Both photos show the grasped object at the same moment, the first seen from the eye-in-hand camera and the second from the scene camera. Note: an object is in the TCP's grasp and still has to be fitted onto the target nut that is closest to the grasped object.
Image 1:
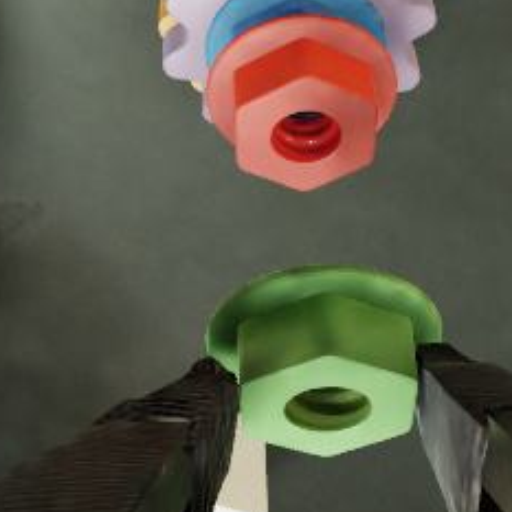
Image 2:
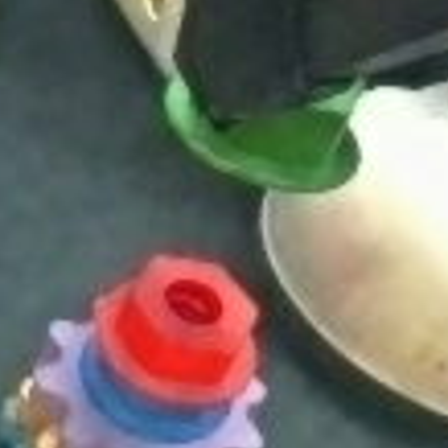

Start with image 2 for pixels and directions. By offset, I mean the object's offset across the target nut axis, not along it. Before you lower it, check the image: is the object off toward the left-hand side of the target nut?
Yes

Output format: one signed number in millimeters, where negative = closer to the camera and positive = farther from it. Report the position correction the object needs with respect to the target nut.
-1.0

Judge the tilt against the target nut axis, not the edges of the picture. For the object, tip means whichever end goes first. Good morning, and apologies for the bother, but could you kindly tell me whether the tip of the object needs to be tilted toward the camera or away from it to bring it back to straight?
Away
